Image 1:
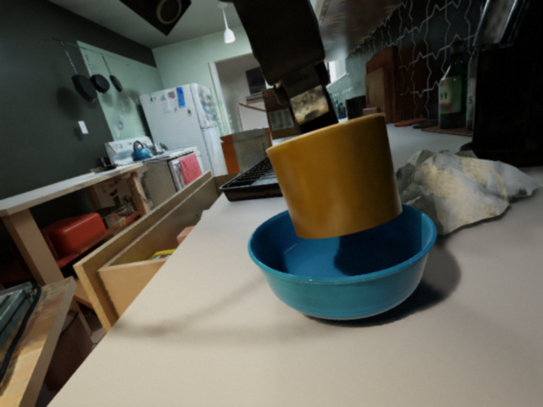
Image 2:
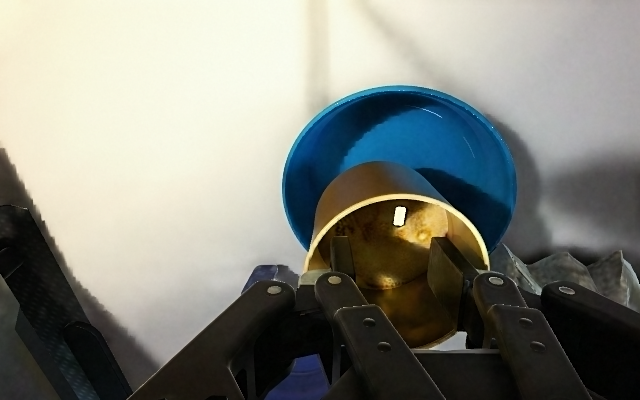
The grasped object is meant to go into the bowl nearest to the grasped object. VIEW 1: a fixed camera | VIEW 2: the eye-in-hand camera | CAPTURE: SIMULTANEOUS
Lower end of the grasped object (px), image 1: [345, 220]
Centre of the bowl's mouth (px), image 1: [333, 227]
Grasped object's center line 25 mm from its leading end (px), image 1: [336, 182]
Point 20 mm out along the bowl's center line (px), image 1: [329, 199]
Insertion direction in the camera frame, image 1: [0.19, 0.93, 0.30]
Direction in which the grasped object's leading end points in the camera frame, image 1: [0.28, 0.95, 0.12]
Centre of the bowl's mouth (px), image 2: [392, 202]
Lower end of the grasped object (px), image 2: [377, 222]
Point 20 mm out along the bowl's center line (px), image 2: [392, 222]
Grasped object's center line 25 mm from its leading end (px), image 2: [384, 245]
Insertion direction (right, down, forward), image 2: [0.17, -0.47, 0.86]
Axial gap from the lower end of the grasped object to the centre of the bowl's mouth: 7 mm
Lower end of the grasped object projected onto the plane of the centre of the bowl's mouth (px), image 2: [378, 215]
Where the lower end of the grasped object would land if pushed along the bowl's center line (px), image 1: [347, 230]
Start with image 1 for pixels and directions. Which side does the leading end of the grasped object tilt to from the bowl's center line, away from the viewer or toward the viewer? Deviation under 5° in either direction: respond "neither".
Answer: Toward
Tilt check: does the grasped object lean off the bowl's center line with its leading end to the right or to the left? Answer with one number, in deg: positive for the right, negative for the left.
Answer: +7
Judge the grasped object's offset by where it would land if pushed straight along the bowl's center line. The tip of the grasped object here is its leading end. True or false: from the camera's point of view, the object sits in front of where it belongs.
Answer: True
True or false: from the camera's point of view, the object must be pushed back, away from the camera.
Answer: True
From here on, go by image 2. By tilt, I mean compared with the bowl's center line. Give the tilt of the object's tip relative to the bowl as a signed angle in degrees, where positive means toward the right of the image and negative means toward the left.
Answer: -9°
